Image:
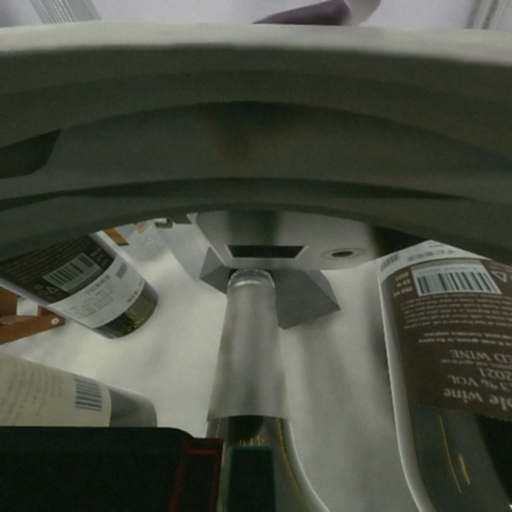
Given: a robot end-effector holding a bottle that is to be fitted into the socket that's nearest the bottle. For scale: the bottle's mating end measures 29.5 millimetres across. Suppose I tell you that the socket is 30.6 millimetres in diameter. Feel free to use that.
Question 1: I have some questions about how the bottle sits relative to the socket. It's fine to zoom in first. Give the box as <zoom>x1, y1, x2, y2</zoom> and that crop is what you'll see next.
<zoom>160, 180, 410, 430</zoom>
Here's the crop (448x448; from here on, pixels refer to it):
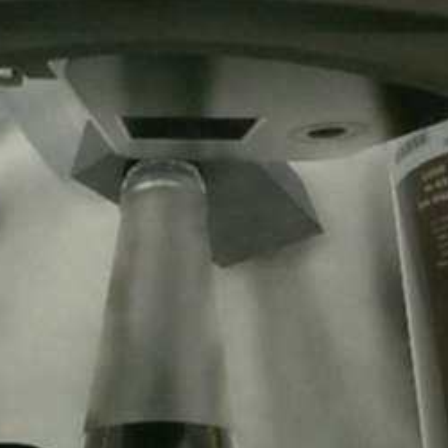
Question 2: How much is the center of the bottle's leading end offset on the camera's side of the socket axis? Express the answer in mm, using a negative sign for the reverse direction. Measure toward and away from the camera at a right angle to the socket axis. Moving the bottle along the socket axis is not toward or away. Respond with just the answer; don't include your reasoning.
0.1
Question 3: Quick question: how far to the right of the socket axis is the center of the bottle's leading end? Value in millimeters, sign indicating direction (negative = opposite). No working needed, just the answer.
0.3
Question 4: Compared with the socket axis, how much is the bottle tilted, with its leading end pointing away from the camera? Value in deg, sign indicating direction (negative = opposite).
5
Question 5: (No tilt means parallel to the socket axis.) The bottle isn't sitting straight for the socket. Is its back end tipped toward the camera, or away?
Toward
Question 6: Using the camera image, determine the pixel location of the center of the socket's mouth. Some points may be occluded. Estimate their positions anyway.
(163, 176)
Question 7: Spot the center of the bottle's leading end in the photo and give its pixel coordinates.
(163, 182)
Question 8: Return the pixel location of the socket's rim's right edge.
(203, 176)
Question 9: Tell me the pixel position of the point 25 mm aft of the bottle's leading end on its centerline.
(162, 242)
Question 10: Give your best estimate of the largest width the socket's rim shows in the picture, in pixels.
82 px
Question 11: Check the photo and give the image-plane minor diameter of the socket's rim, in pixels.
53 px
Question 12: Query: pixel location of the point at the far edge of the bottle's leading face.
(163, 206)
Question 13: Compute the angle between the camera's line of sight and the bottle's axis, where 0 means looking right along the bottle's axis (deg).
46°
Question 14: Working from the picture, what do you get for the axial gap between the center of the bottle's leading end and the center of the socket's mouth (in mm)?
2.9 mm
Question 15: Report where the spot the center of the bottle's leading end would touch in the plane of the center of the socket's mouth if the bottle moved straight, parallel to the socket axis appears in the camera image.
(163, 176)
